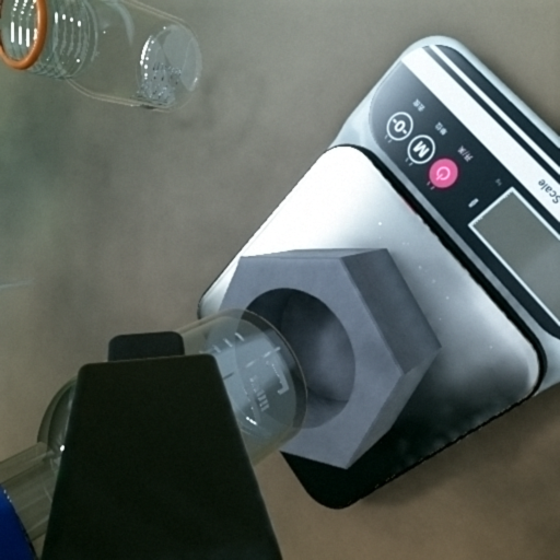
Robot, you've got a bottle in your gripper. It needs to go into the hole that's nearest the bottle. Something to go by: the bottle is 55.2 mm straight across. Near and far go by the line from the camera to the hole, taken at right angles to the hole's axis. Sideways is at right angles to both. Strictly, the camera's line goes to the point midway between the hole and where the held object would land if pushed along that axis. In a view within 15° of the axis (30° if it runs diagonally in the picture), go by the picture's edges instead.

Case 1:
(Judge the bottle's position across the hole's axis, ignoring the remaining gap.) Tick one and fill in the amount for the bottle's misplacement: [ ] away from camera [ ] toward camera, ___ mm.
Away from camera, 4.9 mm
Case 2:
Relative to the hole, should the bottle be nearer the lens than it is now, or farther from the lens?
Nearer
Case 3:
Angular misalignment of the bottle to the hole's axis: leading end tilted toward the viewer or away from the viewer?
Toward
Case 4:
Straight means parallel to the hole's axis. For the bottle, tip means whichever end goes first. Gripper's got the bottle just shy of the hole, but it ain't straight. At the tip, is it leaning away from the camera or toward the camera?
Toward
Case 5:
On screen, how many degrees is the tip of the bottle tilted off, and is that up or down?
5°, up
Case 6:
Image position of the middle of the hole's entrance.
(290, 358)
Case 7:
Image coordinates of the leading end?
(257, 372)
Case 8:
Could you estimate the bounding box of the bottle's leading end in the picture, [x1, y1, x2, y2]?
[213, 308, 309, 435]
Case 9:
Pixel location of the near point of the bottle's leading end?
(298, 355)
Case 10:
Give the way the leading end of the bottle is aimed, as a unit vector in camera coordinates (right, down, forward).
[0.68, -0.29, 0.67]
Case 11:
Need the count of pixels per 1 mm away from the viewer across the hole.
2.0
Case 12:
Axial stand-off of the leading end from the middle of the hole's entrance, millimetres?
16.3 mm
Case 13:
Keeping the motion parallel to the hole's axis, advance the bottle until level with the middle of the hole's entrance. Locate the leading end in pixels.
(281, 361)
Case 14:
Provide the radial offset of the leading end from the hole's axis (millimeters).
4.9 mm
